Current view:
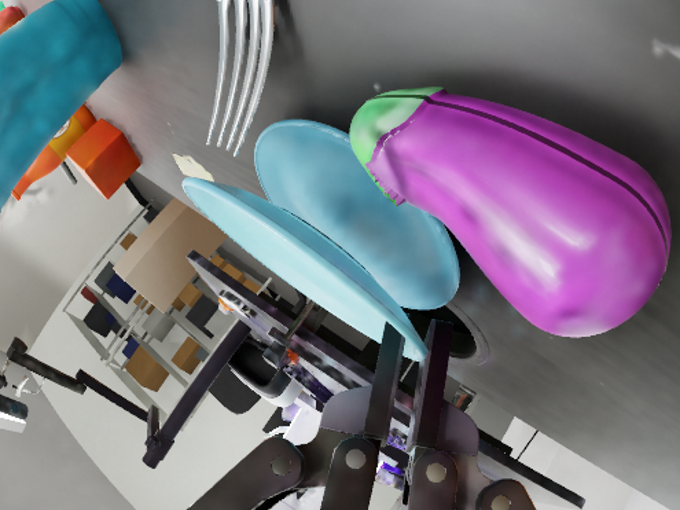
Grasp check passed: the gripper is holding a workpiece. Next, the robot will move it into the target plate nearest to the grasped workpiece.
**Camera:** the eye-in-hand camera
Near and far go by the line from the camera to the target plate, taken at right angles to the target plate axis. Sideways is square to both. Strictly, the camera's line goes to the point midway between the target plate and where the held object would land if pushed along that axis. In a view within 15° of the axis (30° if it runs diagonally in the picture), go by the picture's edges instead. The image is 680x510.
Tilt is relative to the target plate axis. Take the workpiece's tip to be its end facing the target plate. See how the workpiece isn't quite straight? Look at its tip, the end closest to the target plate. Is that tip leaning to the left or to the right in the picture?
Left
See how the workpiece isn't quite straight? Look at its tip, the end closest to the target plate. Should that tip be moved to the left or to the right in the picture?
Right
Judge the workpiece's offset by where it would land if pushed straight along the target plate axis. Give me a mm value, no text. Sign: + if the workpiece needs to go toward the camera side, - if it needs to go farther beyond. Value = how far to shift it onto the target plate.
-15.6
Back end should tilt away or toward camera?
toward
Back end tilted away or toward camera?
away
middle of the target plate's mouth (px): [344, 226]
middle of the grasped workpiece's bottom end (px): [319, 250]
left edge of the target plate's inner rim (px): [257, 151]
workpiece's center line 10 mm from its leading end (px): [301, 274]
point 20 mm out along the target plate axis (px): [312, 263]
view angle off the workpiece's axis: 80 deg
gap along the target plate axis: 20.1 mm
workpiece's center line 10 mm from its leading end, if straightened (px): [300, 272]
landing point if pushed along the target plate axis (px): [354, 210]
